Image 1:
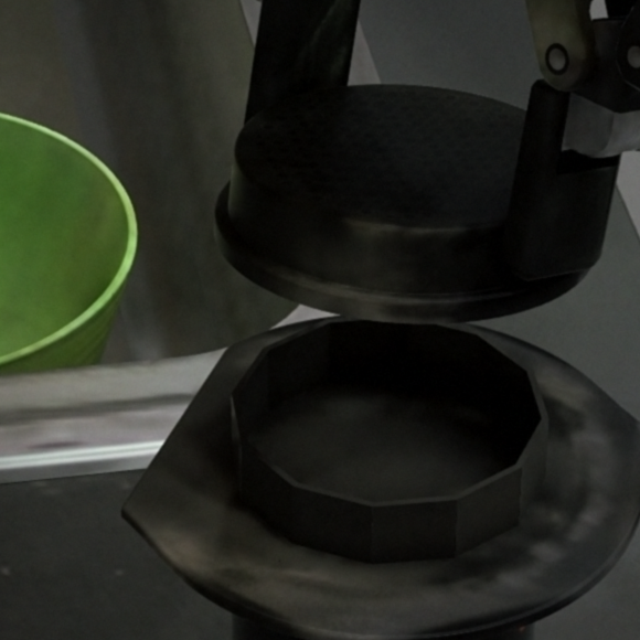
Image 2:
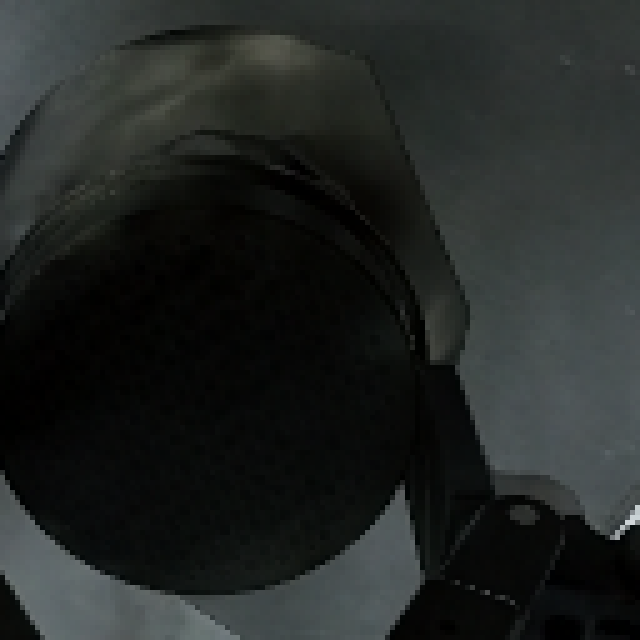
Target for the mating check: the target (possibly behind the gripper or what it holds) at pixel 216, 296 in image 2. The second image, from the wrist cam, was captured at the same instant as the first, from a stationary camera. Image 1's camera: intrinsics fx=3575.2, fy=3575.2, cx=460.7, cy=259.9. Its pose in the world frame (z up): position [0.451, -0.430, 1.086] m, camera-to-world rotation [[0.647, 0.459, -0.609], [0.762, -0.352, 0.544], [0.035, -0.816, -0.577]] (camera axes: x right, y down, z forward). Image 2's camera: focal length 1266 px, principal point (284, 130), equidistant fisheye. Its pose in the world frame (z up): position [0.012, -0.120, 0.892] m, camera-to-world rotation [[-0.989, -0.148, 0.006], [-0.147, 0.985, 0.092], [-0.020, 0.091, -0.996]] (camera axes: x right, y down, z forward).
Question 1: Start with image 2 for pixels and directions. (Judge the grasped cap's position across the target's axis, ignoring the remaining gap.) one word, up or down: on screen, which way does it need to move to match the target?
up
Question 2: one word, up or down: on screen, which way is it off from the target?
down
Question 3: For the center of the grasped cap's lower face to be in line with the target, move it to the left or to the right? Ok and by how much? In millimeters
Left, 1 mm
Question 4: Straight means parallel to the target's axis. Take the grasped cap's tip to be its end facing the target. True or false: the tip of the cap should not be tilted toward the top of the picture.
True
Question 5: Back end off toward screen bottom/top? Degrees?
Toward screen bottom, 7.6°
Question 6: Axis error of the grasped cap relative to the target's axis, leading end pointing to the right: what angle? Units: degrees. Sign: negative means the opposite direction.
-4.5
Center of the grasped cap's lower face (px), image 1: (405, 238)
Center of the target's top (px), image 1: (389, 406)
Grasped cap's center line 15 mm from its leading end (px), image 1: (409, 168)
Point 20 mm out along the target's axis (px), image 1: (392, 325)
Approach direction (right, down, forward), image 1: [-0.03, 0.82, 0.58]
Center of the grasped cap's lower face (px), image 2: (203, 369)
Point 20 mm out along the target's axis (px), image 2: (208, 320)
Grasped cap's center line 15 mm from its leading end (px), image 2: (203, 408)
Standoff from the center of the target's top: 39 mm
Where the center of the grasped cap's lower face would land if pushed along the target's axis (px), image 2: (219, 315)
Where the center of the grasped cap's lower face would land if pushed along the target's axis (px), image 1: (400, 396)
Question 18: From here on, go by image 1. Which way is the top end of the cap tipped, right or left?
It's tipped right.
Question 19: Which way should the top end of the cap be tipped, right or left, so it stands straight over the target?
It should be tipped left.
